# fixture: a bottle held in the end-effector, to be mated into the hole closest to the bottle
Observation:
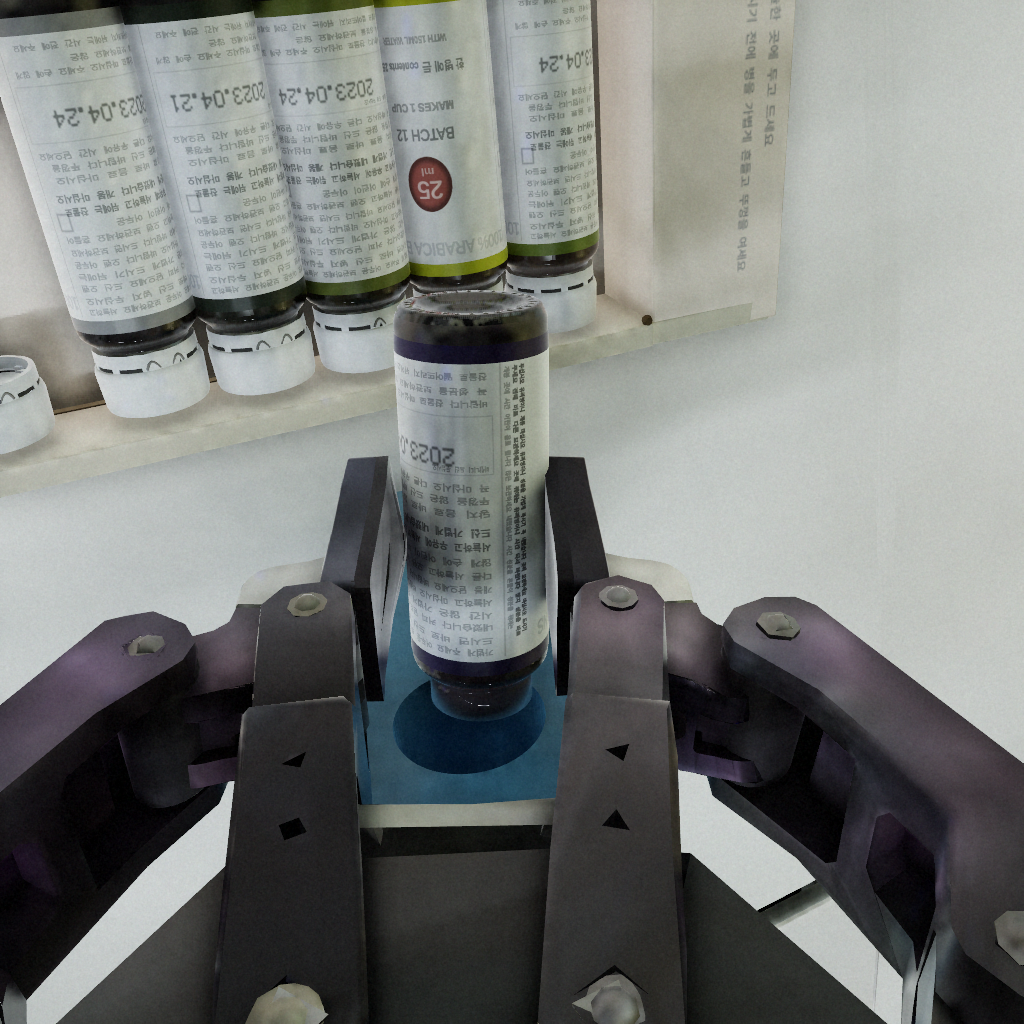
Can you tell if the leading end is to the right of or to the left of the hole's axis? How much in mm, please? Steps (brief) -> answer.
Leading end at (481, 692), hole at (469, 717)
Gap along the axis ≈ 5.8 mm
Pushed straight in, it lands at (484, 716)
Its miss has a component of 15.8 px right
Scale that way ≈ 5.46 px/mm
Offset = 15.8 / 5.46 = 2.9 mm
=> right, 2.9 mm

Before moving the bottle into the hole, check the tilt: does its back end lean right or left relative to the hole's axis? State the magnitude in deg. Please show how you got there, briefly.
Leading end at (481, 692)
50 mm back along its center line: (473, 426)
If it were straight, that would be at (450, 443)
The difference has a component of 26.3 px right
At about 6.33 px/mm, that's 26.3 / 6.33 = 4.2 mm
Its back end leans asin(4.2 / 50) = 5° that way, so its leading end points left
=> right, 5°

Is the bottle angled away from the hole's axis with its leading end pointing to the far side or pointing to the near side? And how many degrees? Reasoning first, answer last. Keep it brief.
If it were straight, the bottle would be seen about 50° from end-on
It's seen about 57° from end-on
Its back end leans 57 - 50 = 7° to the far side, so its leading end points to the near side
=> near side, 7°
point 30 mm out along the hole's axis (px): (450, 582)
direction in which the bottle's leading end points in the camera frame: [0.01, 0.93, 0.38]
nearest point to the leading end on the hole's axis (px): (465, 693)
